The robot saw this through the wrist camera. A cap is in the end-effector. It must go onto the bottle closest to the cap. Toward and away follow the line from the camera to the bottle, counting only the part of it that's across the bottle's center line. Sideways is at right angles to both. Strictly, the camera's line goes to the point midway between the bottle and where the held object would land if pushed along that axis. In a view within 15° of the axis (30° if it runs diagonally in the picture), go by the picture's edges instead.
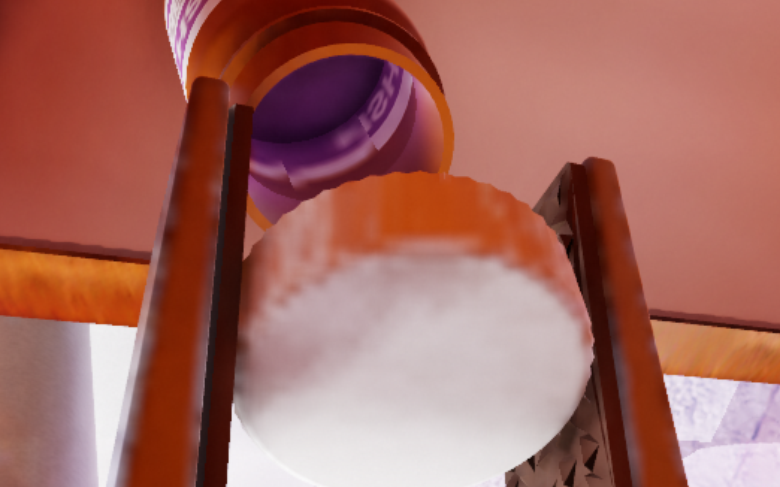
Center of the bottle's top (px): x=345, y=153
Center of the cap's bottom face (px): x=403, y=314
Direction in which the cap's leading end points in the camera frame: [-0.11, -0.64, 0.76]
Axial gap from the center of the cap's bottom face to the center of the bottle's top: 39.1 mm
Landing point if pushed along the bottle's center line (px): x=327, y=161
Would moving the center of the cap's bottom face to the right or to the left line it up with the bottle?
Right
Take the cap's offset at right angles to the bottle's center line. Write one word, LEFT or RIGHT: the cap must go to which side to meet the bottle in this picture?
RIGHT
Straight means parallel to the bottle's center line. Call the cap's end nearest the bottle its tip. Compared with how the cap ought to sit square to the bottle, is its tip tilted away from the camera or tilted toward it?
Toward it
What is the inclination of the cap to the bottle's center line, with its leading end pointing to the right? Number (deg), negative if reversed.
11.6
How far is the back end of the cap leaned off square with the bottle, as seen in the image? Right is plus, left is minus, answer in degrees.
-11.6°
